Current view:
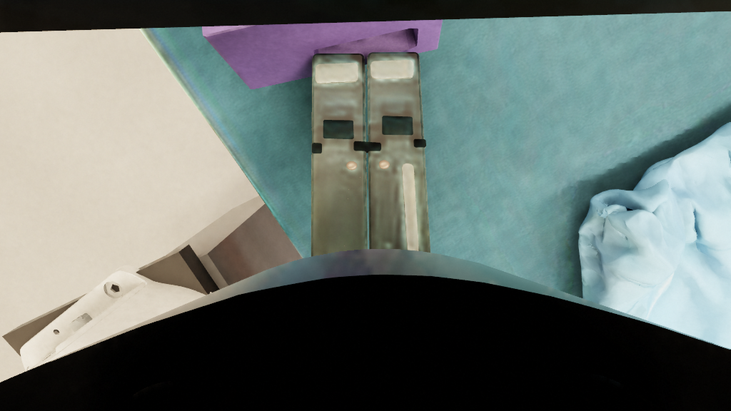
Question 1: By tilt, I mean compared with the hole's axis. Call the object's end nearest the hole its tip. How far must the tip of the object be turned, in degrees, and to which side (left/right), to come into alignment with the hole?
9 degrees, left

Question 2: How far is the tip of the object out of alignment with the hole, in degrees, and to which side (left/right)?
9 degrees, right

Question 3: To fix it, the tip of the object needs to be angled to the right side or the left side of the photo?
It needs to be angled to the left side.

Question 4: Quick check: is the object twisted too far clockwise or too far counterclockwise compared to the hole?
clockwise

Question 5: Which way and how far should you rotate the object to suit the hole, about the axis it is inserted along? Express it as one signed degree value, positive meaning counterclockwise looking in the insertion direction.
+5°

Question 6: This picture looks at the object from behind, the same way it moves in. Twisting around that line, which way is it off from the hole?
Clockwise.

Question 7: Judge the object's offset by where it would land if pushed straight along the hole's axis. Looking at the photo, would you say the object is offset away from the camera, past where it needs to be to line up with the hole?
Yes
